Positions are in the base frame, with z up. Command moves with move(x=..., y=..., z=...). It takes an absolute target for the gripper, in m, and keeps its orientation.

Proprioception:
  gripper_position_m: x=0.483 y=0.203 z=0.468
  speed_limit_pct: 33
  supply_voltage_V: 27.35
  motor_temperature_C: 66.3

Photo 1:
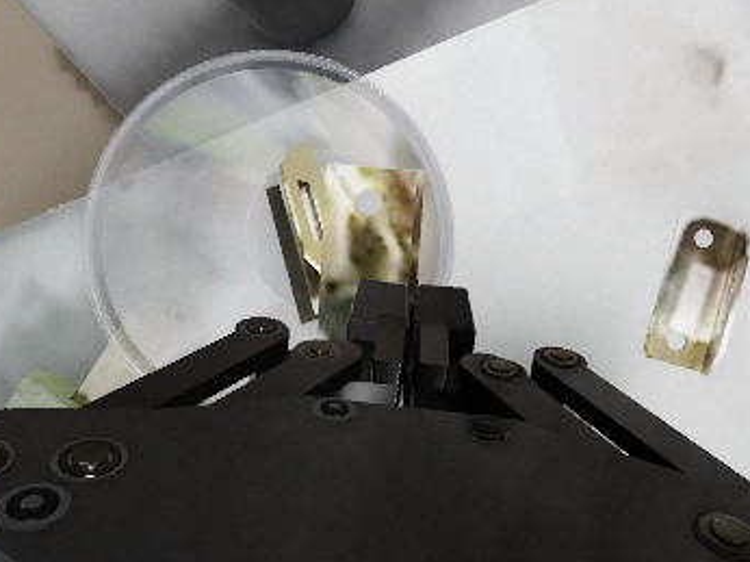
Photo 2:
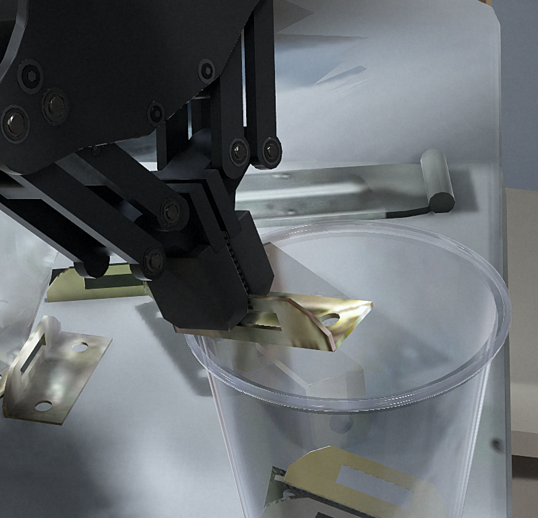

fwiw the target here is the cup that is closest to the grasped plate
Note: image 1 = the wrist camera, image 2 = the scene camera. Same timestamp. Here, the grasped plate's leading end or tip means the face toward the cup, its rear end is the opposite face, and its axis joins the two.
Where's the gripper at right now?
x=0.483 y=0.203 z=0.468
